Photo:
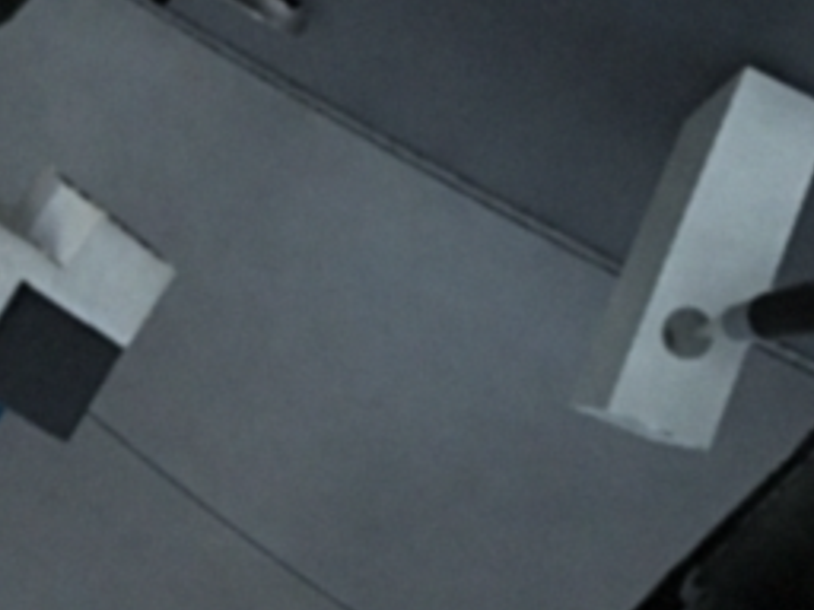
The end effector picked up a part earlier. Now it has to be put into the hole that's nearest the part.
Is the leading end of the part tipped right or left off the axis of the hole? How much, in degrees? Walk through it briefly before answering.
Leading end at (694, 333)
30 mm back along its center line: (789, 312)
If it were straight, that would be at (741, 324)
The difference has a component of 50.4 px right
At about 5.98 px/mm, that's 50.4 / 5.98 = 8.4 mm
Its tail end leans asin(8.4 / 30) = 16° that way, so its leading end points left
Answer: left, 16°
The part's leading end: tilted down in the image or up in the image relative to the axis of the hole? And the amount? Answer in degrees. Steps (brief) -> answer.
Leading end at (694, 333)
30 mm back along its center line: (789, 312)
If it were straight, that would be at (741, 324)
The difference has a component of 14.3 px up in the image
At about 6.24 px/mm, that's 14.3 / 6.24 = 2.3 mm
Its tail end leans asin(2.3 / 30) = 4° that way, so its leading end points down in the image
Answer: down, 4°
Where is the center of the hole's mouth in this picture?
(688, 333)
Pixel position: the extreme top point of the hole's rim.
(688, 306)
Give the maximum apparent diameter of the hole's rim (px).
53 px
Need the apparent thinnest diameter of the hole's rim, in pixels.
51 px
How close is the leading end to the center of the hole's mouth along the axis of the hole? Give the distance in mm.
Can't tell exactly from nearly end-on: about 0 to 17 mm. A side view would help.
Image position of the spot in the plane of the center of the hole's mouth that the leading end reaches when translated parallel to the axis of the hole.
(690, 334)
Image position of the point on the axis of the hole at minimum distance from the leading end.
(691, 332)
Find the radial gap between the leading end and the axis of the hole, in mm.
0.5 mm
